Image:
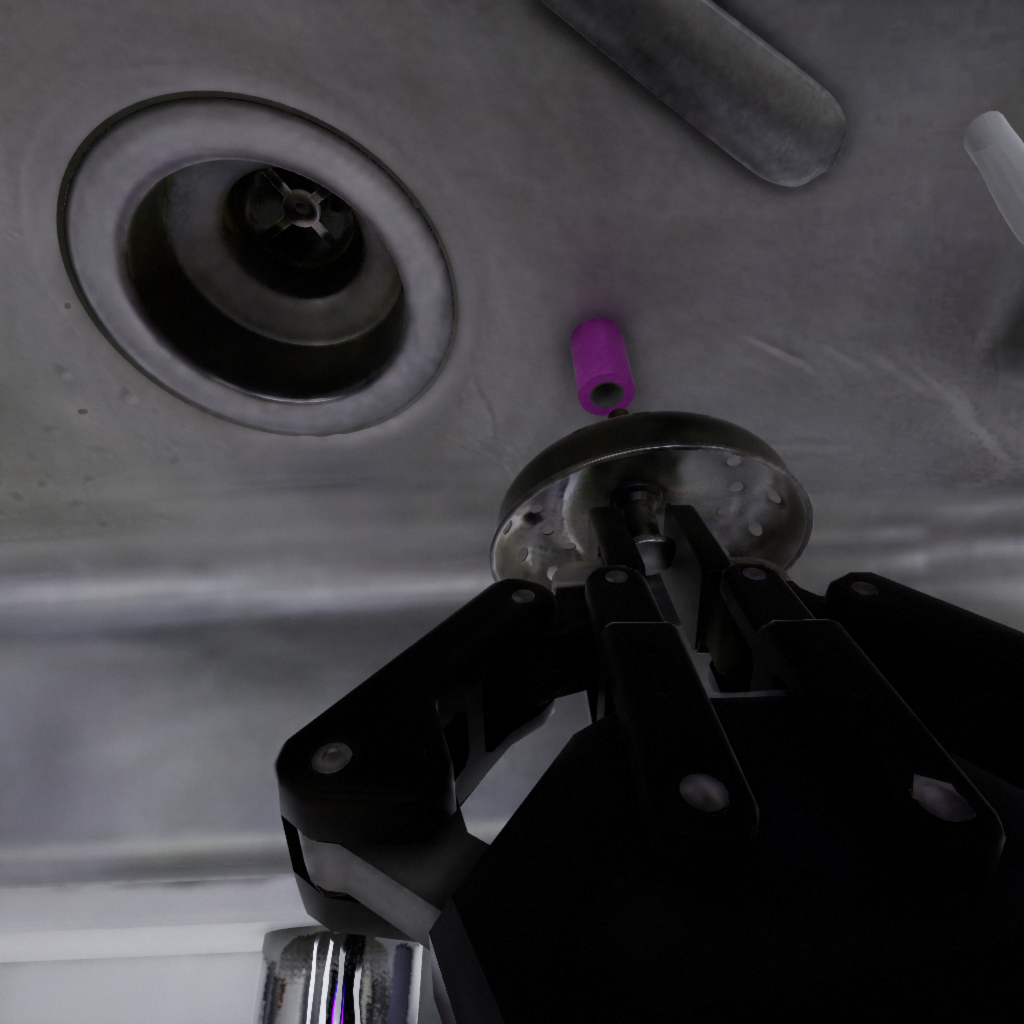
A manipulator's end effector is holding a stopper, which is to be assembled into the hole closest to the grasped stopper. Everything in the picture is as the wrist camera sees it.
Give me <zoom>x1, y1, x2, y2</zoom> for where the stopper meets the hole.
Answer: <zoom>560, 370, 710, 520</zoom>
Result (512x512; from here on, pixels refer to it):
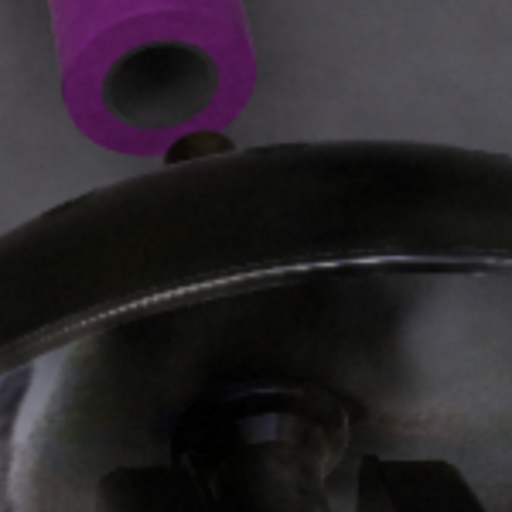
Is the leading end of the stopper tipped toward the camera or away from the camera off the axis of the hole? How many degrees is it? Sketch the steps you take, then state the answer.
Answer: If it were straight, the stopper would be seen about 44° from end-on
It's seen about 44° from end-on
Its back end leans 44 - 44 = 0°
=> 0 degrees
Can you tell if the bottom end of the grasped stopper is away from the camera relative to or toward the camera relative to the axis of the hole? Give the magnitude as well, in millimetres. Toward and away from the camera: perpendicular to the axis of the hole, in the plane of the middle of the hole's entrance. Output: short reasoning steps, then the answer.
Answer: Leading end at (198,151), hole at (159,85)
Gap along the axis ≈ 5.6 mm
Pushed straight in, it lands at (190,109)
Its miss has a component of 29.8 px away from the camera
Scale that way ≈ 8.42 px/mm
Offset = 29.8 / 8.42 = 3.5 mm
=> Away, 3.5 mm
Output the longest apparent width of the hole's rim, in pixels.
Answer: 102 px
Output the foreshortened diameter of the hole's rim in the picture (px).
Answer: 75 px
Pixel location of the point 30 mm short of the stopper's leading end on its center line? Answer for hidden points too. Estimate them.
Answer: (252,411)
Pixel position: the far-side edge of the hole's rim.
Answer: (167,122)
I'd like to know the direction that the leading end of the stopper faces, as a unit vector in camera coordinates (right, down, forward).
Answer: [-0.04, -0.78, 0.63]
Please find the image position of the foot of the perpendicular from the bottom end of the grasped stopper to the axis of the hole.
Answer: (168,128)
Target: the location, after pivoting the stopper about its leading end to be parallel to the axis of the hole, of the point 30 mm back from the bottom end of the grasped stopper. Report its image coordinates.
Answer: (251,411)
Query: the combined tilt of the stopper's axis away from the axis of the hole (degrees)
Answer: 0 degrees
